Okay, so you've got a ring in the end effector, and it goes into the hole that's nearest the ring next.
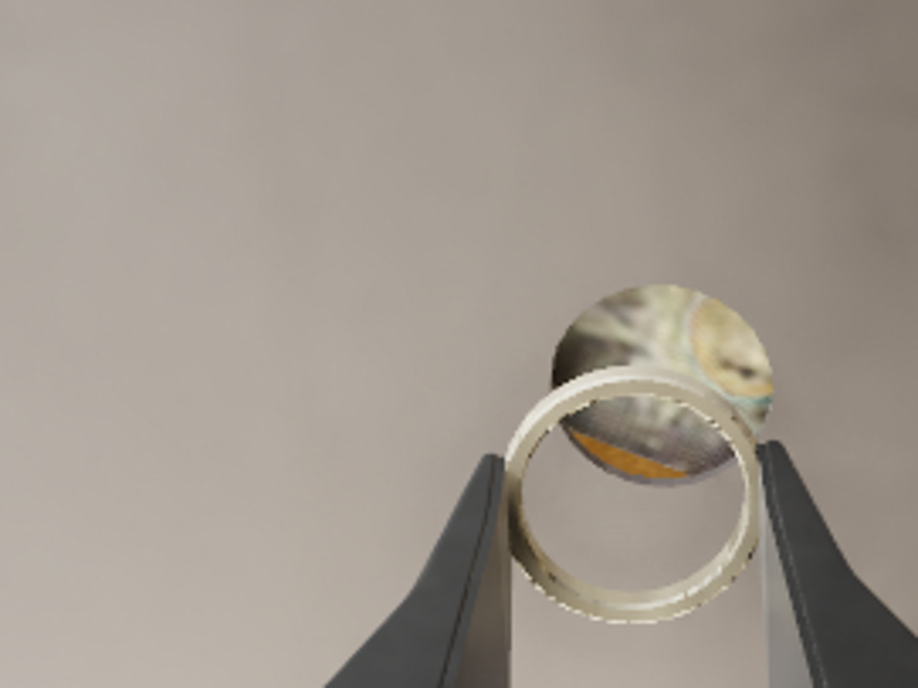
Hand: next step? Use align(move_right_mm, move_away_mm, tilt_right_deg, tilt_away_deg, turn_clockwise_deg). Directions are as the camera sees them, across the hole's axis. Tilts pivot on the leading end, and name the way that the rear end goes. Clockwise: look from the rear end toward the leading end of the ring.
align(1.2, 6.1, -4, 6, 0)

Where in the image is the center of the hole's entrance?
[661, 387]

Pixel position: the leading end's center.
[633, 489]

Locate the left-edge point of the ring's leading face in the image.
[502, 471]

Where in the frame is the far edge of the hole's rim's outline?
[644, 485]

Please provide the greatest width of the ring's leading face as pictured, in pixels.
265 px

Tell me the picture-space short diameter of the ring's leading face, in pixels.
243 px

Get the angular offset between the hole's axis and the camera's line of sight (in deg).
28°

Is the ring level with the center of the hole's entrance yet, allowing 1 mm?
no

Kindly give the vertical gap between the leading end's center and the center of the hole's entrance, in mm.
36.5 mm

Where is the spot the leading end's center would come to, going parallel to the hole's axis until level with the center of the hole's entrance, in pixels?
[659, 345]
